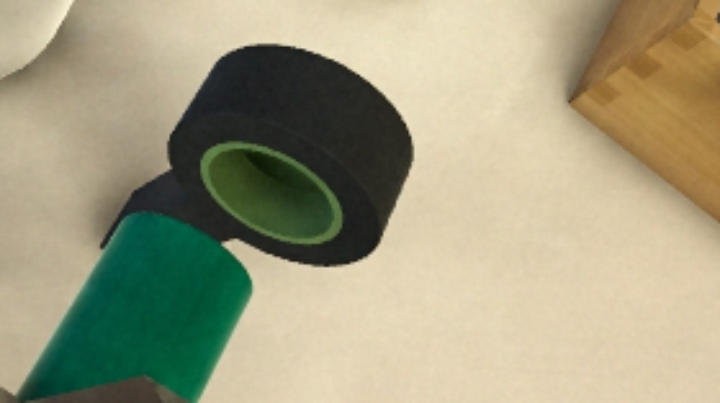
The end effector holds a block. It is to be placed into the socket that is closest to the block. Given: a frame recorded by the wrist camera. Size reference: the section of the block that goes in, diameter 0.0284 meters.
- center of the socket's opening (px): [269, 195]
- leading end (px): [187, 256]
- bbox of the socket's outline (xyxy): [208, 149, 333, 238]
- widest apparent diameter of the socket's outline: 136 px
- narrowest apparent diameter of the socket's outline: 70 px
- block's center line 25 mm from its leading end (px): [122, 371]
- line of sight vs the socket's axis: 59°
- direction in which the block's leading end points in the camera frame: [0.47, -0.72, 0.52]
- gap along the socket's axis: 27.9 mm
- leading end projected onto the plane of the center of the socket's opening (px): [247, 148]

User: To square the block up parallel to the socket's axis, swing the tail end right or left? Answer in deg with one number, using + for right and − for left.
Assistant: 0

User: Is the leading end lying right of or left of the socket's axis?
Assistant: left

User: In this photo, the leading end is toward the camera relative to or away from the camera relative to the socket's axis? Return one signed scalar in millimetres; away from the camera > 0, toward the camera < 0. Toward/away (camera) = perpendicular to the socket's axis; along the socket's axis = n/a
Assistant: -11.9

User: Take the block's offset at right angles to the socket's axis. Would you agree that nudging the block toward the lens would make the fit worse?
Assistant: Yes
